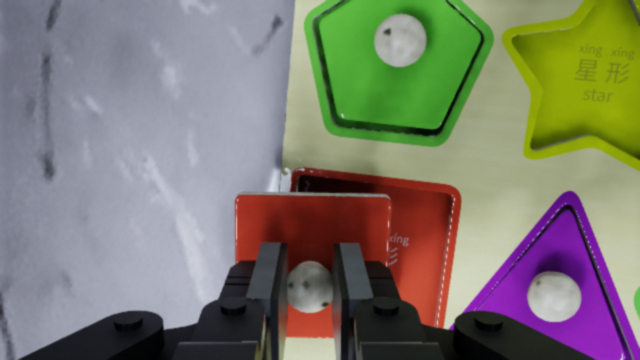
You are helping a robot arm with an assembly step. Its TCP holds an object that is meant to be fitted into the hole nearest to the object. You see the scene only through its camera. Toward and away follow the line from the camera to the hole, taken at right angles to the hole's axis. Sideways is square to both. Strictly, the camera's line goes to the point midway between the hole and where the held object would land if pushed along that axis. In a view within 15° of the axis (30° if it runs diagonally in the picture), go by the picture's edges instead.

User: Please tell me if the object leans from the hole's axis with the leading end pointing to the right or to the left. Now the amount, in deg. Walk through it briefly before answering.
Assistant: Leading end at (312, 264)
10 mm back along its center line: (311, 279)
If it were straight, that would be at (305, 275)
The difference has a component of 7.2 px to the right
At about 3.84 px/mm, that's 7.2 / 3.84 = 1.9 mm
Its back end leans asin(1.9 / 10) = 11° that way, so its leading end points to the left
=> 11° left
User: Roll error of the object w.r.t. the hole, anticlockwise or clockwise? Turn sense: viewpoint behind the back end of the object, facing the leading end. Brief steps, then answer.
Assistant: Across its leading end, its midline runs from (236, 263) to (387, 265)
Matched to the hole, that would run from (236, 258) to (386, 270)
So it's rolled about 4° anticlockwise
=> Anticlockwise
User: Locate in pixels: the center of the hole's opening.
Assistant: (365, 259)
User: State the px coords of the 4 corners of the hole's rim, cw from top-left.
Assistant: (296, 173), (454, 193), (433, 343), (282, 319)
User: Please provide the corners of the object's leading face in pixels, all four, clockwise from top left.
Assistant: (235, 190), (390, 193), (383, 333), (237, 331)
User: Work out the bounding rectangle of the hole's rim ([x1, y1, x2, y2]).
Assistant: [282, 173, 454, 343]
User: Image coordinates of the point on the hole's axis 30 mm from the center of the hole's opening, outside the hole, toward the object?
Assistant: (354, 295)
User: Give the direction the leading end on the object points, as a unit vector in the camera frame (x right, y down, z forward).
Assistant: [0.00, -0.25, 0.97]
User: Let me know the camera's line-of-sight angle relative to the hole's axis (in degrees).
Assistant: 18
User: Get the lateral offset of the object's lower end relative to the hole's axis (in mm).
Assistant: 14.0
